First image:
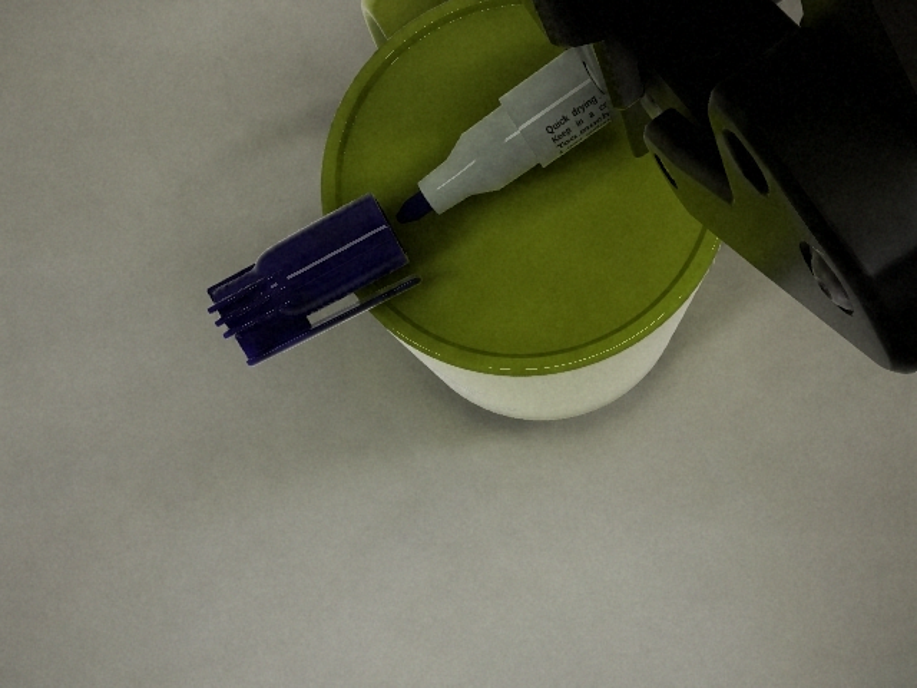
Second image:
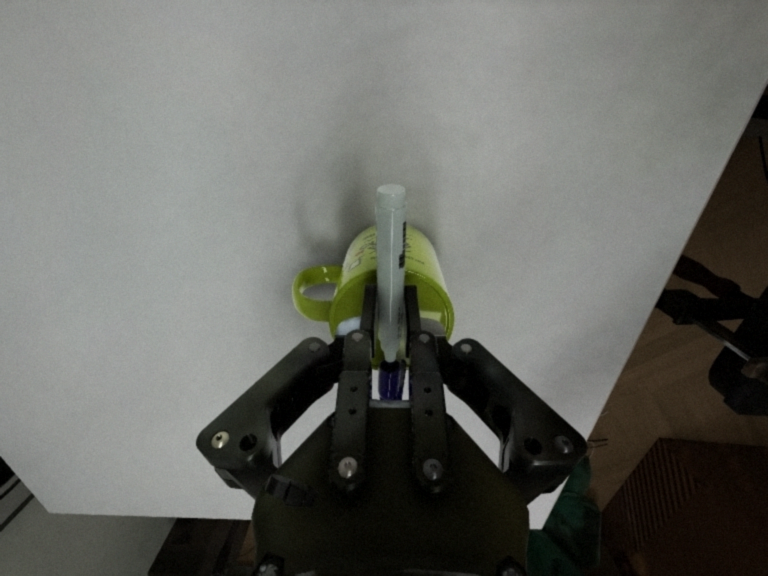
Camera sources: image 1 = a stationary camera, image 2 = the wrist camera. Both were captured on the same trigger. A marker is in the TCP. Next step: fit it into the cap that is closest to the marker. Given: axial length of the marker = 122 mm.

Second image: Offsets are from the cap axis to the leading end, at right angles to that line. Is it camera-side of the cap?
Yes.

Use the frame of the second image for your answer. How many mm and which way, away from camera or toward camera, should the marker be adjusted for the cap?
2 mm away from the camera.

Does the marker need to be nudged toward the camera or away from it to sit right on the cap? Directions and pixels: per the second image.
Away from it

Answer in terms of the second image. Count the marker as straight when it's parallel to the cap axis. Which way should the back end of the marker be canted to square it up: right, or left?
It should be canted right.

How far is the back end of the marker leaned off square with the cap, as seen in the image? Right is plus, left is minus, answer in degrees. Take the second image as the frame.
-3°

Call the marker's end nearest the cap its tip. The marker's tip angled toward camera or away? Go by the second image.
away

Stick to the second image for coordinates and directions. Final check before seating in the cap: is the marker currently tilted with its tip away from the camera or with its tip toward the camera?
It is tilted with its tip 10° away from the camera.

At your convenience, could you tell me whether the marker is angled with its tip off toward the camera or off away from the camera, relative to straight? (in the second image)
Away
